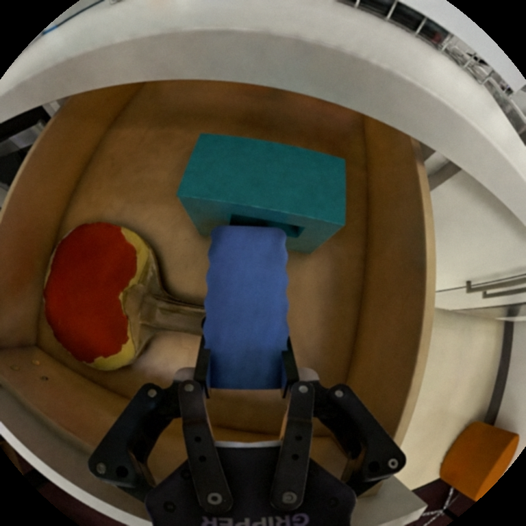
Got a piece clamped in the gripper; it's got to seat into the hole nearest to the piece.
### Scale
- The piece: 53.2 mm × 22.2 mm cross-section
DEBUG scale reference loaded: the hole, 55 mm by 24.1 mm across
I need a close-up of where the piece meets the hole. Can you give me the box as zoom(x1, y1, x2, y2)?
zoom(130, 150, 370, 390)
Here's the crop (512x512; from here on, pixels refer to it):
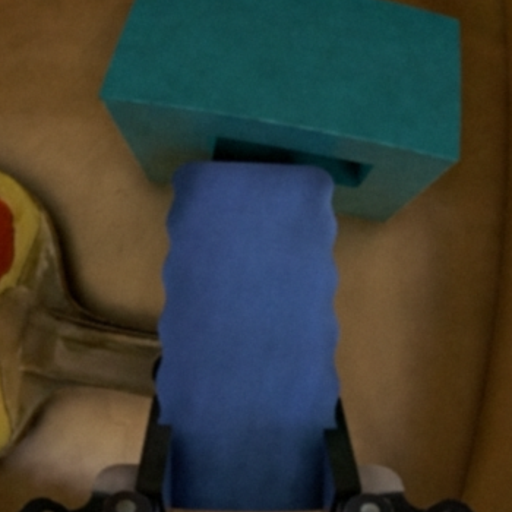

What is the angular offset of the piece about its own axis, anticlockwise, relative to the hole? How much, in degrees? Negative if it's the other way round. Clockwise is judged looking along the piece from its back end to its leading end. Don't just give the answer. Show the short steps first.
Across its leading end, its midline runs from (186, 173) to (317, 178)
Matched to the hole, that would run from (186, 173) to (317, 178)
So it's rolled about 0°
=> 0

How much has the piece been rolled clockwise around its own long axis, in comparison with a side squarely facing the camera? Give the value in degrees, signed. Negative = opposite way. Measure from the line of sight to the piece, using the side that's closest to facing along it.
1

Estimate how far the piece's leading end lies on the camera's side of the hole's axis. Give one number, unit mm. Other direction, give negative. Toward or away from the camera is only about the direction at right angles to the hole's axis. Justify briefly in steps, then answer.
Leading end at (251, 175), hole at (287, 162)
Gap along the axis ≈ 6.4 mm
Pushed straight in, it lands at (255, 158)
Its miss has a component of 1.8 px further from the camera
Scale that way ≈ 1.06 px/mm
Offset = 1.8 / 1.06 = 1.7 mm
=> -1.7

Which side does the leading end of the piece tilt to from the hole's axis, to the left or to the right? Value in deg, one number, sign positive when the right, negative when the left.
-8

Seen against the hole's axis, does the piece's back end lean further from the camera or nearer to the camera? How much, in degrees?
Nearer, 6 degrees

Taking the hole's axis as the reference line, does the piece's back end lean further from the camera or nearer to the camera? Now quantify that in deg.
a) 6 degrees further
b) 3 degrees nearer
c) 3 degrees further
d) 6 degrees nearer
d

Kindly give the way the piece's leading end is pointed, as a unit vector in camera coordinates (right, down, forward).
[0.01, -0.95, 0.31]

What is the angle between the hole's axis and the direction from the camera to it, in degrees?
68 degrees

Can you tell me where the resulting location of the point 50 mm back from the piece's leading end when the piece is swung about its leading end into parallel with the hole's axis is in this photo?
(224, 321)

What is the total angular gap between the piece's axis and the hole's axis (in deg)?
10 degrees
